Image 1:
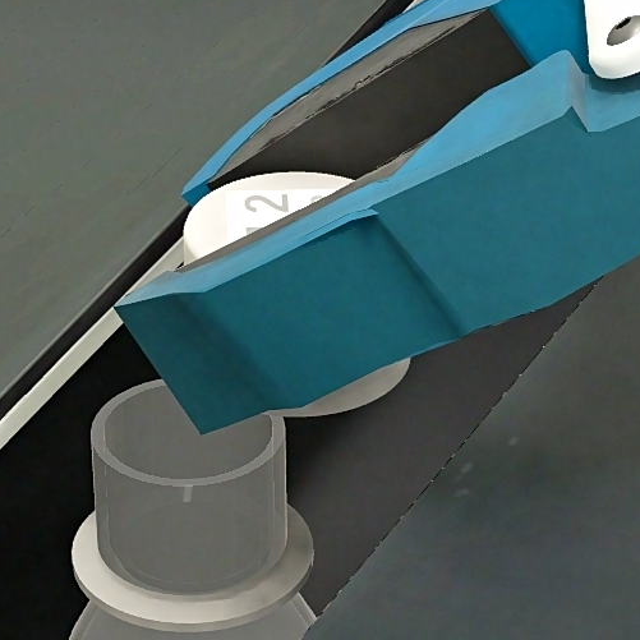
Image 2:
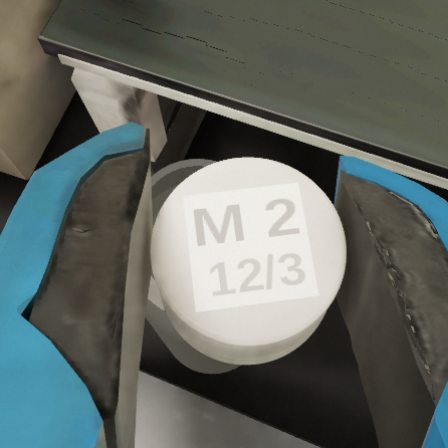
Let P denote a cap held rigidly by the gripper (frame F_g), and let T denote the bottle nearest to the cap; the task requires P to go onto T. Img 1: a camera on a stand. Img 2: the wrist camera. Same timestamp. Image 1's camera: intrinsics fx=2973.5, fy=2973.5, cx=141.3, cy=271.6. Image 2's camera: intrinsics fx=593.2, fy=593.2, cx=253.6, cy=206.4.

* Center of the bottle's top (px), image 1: (187, 429)
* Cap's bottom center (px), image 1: (296, 352)
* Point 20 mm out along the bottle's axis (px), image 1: (184, 336)
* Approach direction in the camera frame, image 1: [0.04, 0.85, 0.52]
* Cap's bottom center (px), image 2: (245, 276)
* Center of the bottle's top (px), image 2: (196, 217)
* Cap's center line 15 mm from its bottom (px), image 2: (247, 260)
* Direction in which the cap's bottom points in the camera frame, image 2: [-0.04, 0.35, 0.94]
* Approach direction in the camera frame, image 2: [-0.04, 0.36, 0.93]
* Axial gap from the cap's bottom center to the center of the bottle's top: 9.1 mm
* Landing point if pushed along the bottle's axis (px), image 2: (245, 285)
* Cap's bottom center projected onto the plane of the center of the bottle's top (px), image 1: (296, 394)

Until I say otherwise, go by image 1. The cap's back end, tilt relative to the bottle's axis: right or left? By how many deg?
0.6° right

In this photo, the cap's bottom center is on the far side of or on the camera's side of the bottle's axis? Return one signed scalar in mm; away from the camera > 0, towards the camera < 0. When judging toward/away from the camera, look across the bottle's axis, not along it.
10.4

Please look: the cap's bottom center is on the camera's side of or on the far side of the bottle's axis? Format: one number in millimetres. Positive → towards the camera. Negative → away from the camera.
-10.4
